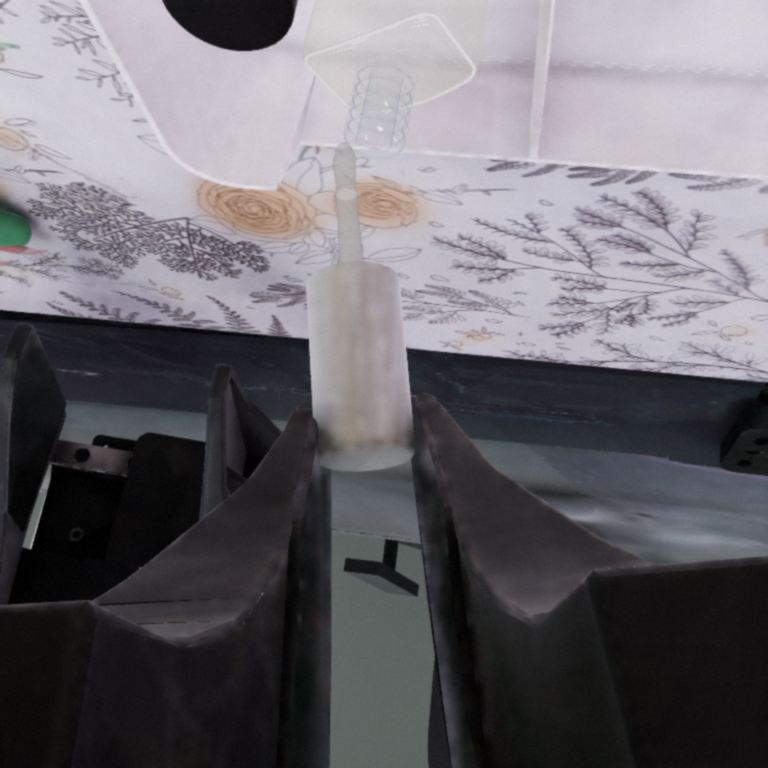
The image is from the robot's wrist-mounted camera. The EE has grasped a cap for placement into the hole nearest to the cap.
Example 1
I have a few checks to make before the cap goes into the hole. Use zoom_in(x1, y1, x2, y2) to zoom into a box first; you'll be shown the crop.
zoom_in(210, 50, 470, 310)
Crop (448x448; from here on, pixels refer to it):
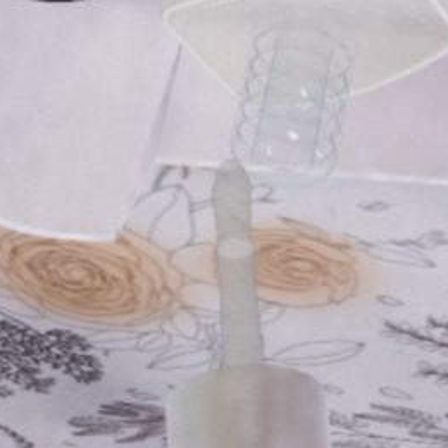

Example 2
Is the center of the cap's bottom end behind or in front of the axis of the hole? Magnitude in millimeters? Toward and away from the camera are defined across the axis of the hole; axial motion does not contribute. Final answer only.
3.5 mm in front

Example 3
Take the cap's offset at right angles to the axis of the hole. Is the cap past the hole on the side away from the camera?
No

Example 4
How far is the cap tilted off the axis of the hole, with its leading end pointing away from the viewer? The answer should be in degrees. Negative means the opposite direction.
3

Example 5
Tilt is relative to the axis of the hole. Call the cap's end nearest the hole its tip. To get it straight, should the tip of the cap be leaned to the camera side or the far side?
Lean it 3° to the camera side.

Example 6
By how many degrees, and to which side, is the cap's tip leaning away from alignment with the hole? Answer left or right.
13 degrees, left

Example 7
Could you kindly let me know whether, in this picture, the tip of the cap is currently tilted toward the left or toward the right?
The tip is tilted toward the left.

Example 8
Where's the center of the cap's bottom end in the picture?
(229,164)

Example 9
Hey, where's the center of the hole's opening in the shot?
(281,160)

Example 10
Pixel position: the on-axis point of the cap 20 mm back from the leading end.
(241,336)

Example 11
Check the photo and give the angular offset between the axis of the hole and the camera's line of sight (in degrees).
56

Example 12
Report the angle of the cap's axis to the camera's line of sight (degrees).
54

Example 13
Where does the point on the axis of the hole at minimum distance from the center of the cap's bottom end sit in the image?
(275,194)

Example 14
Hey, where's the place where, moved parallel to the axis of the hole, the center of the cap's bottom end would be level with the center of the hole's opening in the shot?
(236,129)
